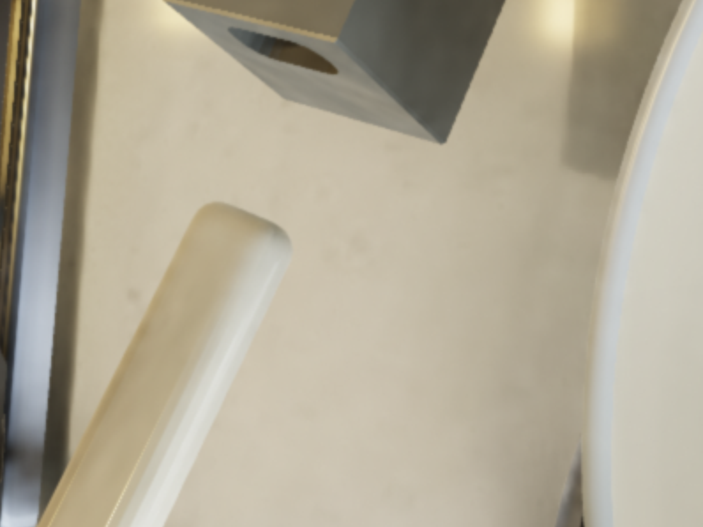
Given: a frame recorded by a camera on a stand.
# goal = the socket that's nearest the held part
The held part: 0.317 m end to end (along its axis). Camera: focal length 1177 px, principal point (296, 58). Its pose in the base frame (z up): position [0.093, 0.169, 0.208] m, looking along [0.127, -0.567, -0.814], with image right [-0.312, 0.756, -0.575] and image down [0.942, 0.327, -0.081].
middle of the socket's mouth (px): (282, 50)
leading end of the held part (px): (253, 214)
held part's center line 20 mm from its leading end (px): (186, 354)
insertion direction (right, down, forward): [0.41, -0.88, 0.23]
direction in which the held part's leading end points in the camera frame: [0.42, -0.88, 0.20]
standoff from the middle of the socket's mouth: 20.9 mm
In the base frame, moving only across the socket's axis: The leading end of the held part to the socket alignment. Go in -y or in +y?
-y
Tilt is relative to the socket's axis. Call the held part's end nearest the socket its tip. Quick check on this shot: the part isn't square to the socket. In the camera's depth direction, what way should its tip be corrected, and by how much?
Away from the camera, 2°
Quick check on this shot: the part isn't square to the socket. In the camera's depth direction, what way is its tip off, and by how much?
Toward the camera, 2°
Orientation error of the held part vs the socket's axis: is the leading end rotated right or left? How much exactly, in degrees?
1 deg right
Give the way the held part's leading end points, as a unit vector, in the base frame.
[-0.94, -0.08, -0.34]
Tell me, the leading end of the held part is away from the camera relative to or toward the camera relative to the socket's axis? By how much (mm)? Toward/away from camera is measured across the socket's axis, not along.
4.8 mm away
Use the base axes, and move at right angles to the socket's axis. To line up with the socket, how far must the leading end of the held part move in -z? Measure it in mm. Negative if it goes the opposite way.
-6.6
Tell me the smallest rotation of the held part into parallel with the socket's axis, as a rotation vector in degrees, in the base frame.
[0, -1, 2]
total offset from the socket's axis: 7.3 mm
